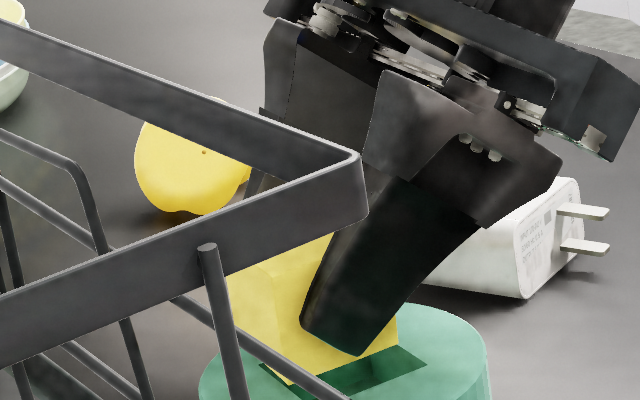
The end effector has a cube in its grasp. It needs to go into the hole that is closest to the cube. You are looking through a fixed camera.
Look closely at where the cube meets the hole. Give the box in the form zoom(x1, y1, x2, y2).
zoom(110, 10, 500, 400)
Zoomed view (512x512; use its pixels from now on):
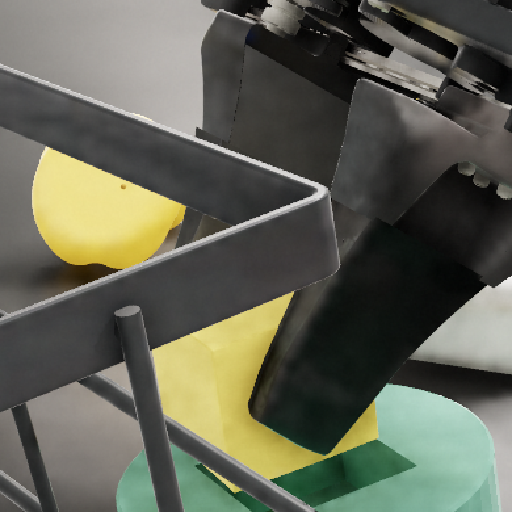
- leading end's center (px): (271, 434)
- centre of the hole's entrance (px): (303, 465)
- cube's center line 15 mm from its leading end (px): (261, 373)
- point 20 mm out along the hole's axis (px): (290, 382)
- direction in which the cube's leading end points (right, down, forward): [0.13, 0.90, 0.42]
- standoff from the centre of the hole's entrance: 7.5 mm
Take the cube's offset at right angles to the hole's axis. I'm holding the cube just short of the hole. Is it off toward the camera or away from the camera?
It's off away from the camera.
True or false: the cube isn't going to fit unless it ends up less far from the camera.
True
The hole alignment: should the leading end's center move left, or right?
right
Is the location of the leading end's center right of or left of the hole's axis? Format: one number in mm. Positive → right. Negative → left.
-5.8
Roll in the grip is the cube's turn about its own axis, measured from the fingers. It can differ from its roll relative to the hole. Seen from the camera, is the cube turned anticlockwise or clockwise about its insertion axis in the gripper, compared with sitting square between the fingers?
Clockwise
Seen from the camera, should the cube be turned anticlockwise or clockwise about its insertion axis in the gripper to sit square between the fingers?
Anticlockwise
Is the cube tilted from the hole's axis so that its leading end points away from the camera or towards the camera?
away
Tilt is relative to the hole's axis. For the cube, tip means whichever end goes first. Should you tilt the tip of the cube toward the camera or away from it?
toward
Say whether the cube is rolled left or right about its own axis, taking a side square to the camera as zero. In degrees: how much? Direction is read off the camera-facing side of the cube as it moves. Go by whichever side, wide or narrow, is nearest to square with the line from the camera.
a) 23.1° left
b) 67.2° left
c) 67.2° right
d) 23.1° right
d
